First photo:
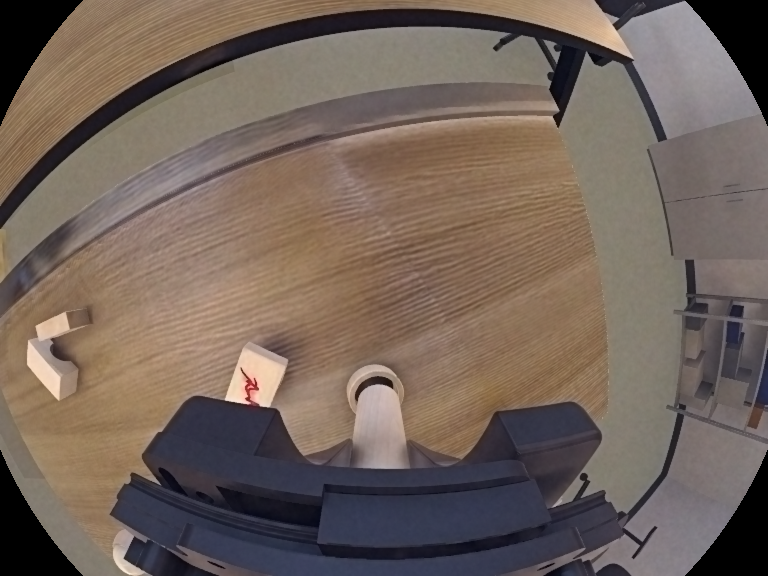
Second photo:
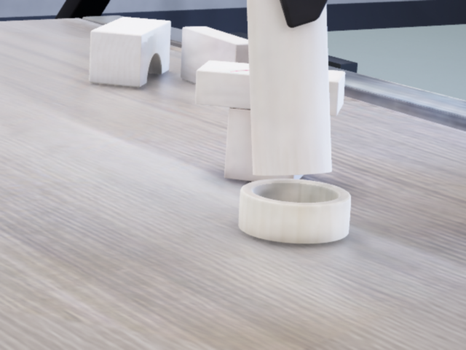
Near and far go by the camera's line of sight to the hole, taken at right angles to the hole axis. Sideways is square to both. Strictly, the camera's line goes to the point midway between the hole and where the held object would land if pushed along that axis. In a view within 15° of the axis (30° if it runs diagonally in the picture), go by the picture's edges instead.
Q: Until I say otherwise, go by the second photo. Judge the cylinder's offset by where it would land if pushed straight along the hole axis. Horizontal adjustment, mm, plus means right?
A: 1.8 mm
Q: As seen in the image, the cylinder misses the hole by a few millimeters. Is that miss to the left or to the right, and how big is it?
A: To the left, 1.8 mm
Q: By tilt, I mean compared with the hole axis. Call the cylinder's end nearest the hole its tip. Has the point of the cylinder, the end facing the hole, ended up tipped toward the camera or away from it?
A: Toward the camera
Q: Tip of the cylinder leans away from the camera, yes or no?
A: No
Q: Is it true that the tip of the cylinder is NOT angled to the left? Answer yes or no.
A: yes
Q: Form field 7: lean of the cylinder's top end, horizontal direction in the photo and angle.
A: Left, 6°
